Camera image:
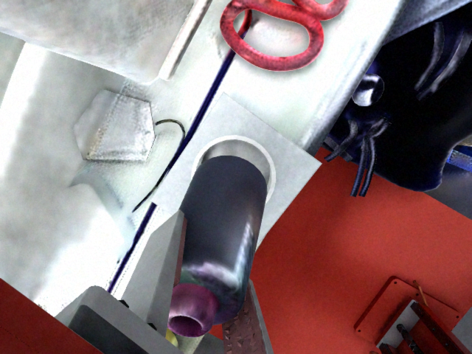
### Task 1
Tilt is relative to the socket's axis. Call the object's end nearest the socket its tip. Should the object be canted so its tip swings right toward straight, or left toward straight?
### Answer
Left

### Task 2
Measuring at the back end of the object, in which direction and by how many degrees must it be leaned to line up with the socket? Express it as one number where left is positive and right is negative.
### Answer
-6°

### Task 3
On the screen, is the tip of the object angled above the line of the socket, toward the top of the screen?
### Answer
Yes

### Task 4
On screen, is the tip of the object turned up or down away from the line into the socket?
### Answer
up

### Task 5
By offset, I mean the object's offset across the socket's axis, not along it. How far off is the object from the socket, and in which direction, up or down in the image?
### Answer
2 mm down
